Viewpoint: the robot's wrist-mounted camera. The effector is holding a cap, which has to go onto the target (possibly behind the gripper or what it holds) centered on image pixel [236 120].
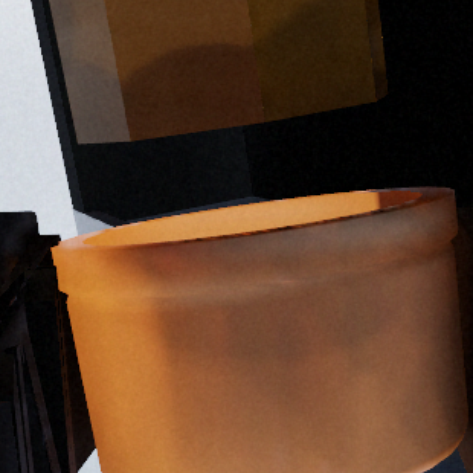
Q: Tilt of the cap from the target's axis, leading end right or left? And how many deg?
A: 0°
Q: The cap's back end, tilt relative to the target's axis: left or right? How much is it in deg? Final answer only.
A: 0°
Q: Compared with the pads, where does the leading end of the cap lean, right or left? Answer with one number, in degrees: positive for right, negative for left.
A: -6
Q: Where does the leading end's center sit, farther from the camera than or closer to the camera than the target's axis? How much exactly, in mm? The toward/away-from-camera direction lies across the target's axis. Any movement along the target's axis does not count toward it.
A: Unclear from this view: somewhere between 9.0 mm closer and 2.0 mm farther. I'd look again from closer, or from another side.
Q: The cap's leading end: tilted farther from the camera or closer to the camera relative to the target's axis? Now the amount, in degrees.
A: Farther, 4°
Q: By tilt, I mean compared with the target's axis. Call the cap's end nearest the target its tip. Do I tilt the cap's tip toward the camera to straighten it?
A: Yes.
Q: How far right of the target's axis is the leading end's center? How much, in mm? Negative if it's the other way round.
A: 0.1
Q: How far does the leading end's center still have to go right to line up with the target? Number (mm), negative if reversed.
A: -0.1
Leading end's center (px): (252, 216)
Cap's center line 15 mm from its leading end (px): (278, 401)
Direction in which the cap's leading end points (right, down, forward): [-0.14, -0.97, -0.22]
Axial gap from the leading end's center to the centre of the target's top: 7.0 mm
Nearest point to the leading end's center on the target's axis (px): (248, 205)
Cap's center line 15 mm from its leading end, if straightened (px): (279, 397)
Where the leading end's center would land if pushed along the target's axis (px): (238, 123)
